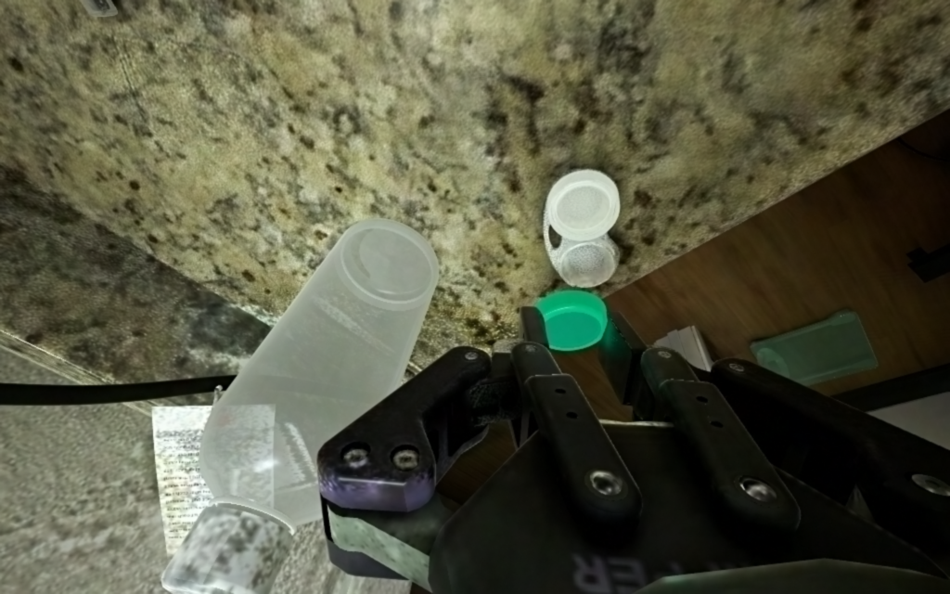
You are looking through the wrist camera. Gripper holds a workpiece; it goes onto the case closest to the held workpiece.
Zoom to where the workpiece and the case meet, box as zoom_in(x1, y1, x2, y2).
zoom_in(500, 220, 660, 380)
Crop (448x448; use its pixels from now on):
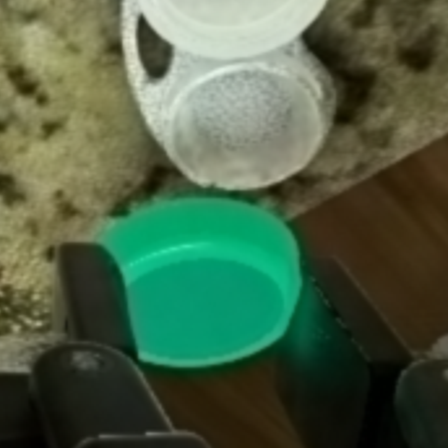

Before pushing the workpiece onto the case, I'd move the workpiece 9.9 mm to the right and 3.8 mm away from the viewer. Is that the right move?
Not yet. Swing the workpiece's tail end 4° to the left and 8° toward the viewer, pivoting on its leading end. Then make that move, and push it straight on.
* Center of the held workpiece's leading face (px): x=190, y=265
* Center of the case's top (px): x=243, y=130
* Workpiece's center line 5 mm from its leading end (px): x=194, y=292
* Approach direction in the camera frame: [0.14, -0.66, 0.74]
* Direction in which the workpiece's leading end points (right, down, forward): [0.05, -0.75, 0.66]
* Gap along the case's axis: 37.1 mm
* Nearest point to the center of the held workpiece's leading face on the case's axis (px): x=260, y=279
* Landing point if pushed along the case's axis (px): x=183, y=119
